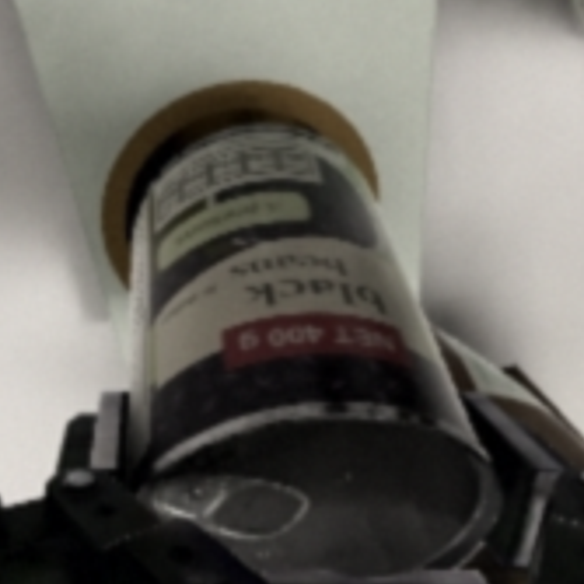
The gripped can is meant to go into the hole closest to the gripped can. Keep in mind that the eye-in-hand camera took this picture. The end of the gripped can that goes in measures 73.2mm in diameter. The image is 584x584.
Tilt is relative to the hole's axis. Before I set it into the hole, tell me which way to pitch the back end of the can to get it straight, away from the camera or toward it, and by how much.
Toward the camera by 5°
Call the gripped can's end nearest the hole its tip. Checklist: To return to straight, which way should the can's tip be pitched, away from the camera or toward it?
The tip should be pitched 5° away from the camera.
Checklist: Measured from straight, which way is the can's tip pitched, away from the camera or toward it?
The tip is pitched 5° toward the camera.
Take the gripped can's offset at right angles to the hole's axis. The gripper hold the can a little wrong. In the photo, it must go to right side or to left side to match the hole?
Left side
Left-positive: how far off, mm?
-3.4 mm
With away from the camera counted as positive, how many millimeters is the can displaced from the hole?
-3.9 mm
